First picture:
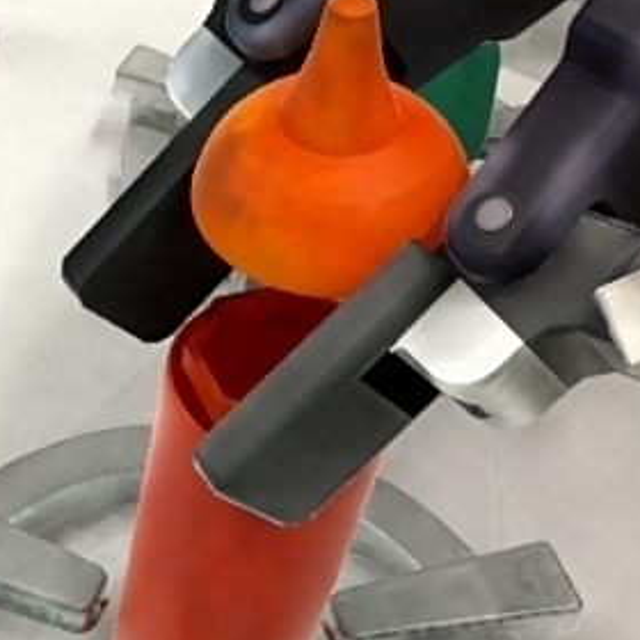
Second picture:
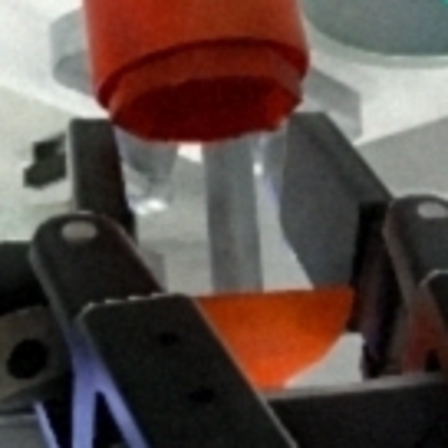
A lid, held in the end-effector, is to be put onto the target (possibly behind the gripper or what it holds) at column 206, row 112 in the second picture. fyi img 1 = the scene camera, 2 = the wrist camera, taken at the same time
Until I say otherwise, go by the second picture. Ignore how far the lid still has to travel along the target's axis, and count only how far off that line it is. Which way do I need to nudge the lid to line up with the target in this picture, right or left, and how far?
Left, 1.7 mm
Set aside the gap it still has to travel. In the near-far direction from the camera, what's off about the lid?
It's too far from the camera.
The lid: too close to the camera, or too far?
Too far
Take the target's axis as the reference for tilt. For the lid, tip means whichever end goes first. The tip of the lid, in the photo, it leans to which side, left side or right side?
right
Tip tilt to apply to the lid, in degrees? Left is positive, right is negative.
+2°
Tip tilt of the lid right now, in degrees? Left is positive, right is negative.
-2°
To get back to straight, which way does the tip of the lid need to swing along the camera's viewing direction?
Away from the camera
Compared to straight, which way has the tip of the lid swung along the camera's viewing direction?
Toward the camera
